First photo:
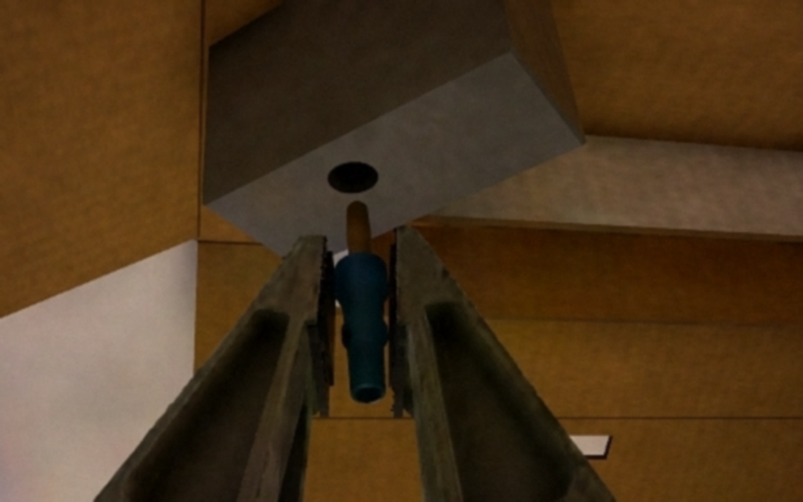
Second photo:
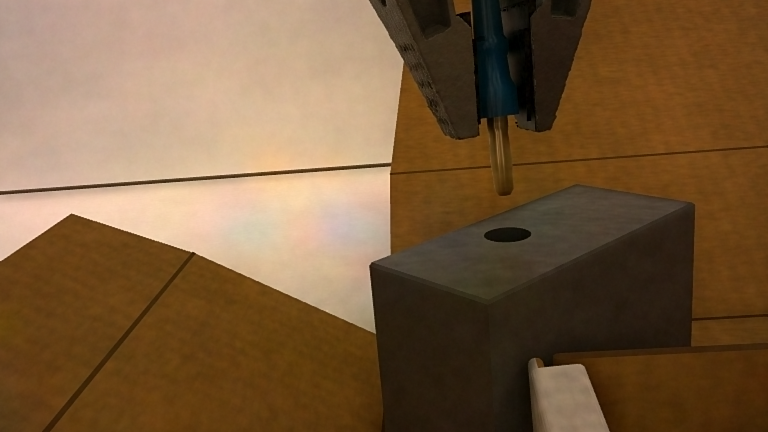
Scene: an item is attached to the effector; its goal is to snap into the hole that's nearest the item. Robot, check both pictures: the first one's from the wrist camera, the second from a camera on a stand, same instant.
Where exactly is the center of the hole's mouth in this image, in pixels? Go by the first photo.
(353, 178)
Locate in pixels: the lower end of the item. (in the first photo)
(356, 204)
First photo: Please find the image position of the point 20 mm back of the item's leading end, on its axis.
(362, 292)
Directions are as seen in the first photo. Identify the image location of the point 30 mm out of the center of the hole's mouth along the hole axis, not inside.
(363, 327)
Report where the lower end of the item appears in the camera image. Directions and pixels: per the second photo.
(504, 196)
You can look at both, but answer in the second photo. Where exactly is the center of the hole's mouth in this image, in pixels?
(507, 234)
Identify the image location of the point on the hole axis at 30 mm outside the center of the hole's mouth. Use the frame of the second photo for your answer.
(500, 77)
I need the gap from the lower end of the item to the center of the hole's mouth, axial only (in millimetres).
7.2
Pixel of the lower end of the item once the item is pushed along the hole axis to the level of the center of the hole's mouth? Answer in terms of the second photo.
(506, 231)
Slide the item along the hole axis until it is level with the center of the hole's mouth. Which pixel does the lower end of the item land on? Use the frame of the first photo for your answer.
(354, 171)
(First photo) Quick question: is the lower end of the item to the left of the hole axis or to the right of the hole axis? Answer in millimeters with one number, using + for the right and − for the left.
0.3
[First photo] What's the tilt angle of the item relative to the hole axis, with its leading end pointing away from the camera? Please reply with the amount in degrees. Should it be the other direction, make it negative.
10
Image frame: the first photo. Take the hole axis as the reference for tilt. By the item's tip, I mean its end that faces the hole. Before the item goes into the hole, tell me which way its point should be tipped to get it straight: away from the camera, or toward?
Toward
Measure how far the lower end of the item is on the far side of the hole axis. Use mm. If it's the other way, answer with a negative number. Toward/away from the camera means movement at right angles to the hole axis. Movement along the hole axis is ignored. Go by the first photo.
-1.8
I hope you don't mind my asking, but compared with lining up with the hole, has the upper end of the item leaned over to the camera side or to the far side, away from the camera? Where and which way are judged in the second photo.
Far side
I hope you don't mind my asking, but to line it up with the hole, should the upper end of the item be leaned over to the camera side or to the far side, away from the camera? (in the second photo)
Camera side
